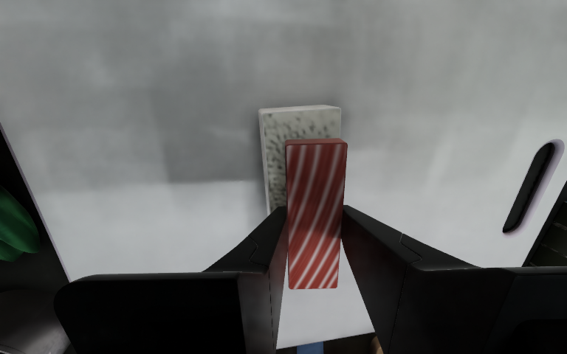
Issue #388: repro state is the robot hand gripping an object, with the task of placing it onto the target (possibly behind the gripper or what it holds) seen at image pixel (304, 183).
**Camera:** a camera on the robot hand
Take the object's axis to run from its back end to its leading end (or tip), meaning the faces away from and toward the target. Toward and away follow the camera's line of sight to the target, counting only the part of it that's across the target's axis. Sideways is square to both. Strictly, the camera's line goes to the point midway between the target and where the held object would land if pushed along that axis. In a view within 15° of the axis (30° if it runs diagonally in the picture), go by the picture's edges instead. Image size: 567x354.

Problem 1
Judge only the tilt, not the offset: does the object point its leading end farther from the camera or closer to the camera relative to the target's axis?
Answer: Farther
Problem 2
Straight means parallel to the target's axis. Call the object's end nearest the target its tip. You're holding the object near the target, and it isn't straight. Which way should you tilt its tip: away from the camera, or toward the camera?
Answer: toward
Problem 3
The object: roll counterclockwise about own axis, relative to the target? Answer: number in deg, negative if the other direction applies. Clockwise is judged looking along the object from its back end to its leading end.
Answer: -1
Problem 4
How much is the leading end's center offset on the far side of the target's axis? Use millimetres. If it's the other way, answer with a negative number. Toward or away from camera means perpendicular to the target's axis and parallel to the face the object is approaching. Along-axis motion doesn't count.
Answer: +13
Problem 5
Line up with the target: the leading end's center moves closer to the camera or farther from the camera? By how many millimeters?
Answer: Closer, 13 mm
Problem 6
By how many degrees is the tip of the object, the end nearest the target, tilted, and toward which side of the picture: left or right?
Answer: 7° to the right
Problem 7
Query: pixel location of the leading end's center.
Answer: (311, 213)
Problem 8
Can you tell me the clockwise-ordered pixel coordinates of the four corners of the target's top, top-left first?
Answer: (261, 112), (342, 107), (336, 237), (272, 246)
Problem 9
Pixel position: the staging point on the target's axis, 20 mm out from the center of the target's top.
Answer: (316, 202)
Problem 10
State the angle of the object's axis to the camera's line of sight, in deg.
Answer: 30°
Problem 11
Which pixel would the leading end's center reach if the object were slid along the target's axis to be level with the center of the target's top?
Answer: (308, 208)
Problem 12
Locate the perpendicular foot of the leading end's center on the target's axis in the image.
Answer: (307, 188)
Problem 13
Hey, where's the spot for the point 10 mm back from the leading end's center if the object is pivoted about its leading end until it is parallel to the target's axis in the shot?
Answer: (317, 224)
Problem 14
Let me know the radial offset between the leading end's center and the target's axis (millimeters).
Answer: 14 mm
